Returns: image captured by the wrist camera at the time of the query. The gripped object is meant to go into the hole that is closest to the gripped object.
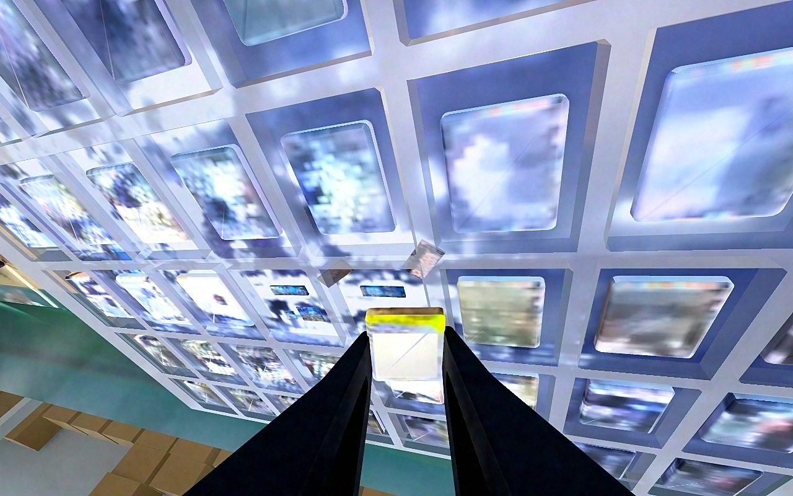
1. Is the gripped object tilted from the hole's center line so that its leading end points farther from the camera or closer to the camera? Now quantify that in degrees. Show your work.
If it were straight, the gripped object would be seen about 57° from end-on
It's seen about 46° from end-on
Its tail end leans 57 - 46 = 11° closer to the camera, so its leading end points farther from the camera
Answer: 11 degrees farther
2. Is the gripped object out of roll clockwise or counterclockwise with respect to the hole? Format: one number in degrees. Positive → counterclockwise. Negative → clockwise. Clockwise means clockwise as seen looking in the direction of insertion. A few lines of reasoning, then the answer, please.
Across its leading end, its midline runs from (370, 340) to (443, 340)
Matched to the hole, that would run from (371, 344) to (442, 336)
So it's rolled about 8° clockwise
Answer: -8
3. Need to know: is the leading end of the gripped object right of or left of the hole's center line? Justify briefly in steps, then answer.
Leading end at (406, 340), hole at (383, 315)
Gap along the axis ≈ 5.8 mm
Pushed straight in, it lands at (409, 327)
Its miss has a component of 29.2 px right
Scale that way ≈ 2.66 px/mm
Offset = 29.2 / 2.66 = 11.0 mm
Answer: right
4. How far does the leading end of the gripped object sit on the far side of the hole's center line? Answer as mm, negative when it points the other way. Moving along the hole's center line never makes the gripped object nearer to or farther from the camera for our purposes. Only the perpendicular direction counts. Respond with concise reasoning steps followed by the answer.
Leading end at (406, 340), hole at (383, 315)
Gap along the axis ≈ 5.8 mm
Pushed straight in, it lands at (409, 327)
Its miss has a component of 3.4 px farther from the camera
Scale that way ≈ 1.61 px/mm
Offset = 3.4 / 1.61 = 2.1 mm
Answer: 2.1
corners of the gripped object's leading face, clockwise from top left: (366, 306), (444, 305), (442, 370), (374, 370)
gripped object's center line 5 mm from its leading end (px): (406, 351)
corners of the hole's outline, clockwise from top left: (318, 269), (420, 268), (439, 356), (356, 348)
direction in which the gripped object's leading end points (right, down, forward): [0.04, -0.49, 0.87]
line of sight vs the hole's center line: 54 degrees
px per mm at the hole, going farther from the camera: 1.6
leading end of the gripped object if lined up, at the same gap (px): (378, 328)
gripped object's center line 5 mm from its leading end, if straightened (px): (403, 352)
